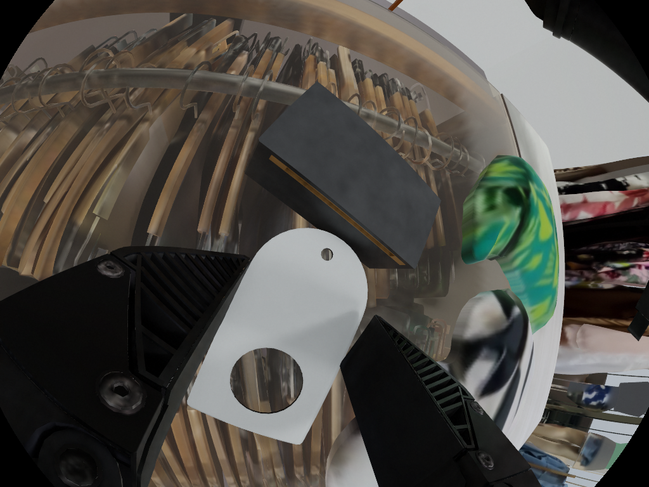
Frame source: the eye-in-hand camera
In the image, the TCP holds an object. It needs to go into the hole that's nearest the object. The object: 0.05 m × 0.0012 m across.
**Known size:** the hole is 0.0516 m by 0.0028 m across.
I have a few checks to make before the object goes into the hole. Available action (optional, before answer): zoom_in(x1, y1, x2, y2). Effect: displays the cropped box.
zoom_in(70, 107, 450, 487)
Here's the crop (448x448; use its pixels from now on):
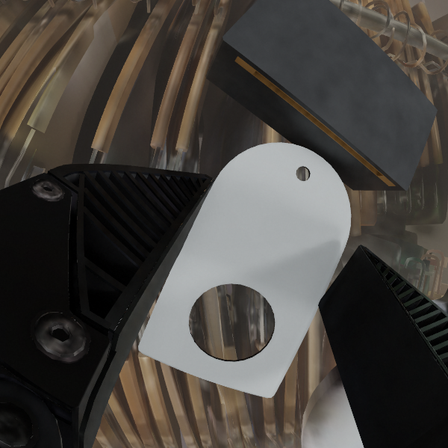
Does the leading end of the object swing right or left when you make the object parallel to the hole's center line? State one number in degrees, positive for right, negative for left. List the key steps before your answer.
Leading end at x=312, y=151
50 mm back along its center line: x=250, y=285
If it were straight, that would be at x=238, y=279
The difference has a component of 13.8 px right
At about 3.11 px/mm, that's 13.8 / 3.11 = 4.4 mm
Its back end leans asin(4.4 / 50) = 5° that way, so its leading end points left
=> 5
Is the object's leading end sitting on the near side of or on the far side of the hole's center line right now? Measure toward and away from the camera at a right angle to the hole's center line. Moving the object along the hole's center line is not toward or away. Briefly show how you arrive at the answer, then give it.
Leading end at x=312, y=151, hole at x=323, y=127
Gap along the axis ≈ 1.6 mm
Pushed straight in, it lands at x=314, y=148
Its miss has a component of 21.8 px to the far side
Scale that way ≈ 1.22 px/mm
Offset = 21.8 / 1.22 = 17.9 mm
=> far side
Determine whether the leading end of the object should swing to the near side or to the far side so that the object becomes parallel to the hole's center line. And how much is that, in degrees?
0°
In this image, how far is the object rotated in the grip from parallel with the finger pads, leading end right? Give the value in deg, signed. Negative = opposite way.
1
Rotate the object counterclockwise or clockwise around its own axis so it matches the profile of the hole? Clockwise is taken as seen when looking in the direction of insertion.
clockwise
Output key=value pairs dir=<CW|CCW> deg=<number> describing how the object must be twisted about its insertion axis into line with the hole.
dir=CW deg=9
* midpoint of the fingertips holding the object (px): x=269, y=245
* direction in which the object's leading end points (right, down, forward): [0.41, -0.86, 0.30]
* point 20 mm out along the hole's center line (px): x=290, y=185
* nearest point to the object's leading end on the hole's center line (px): x=321, y=132
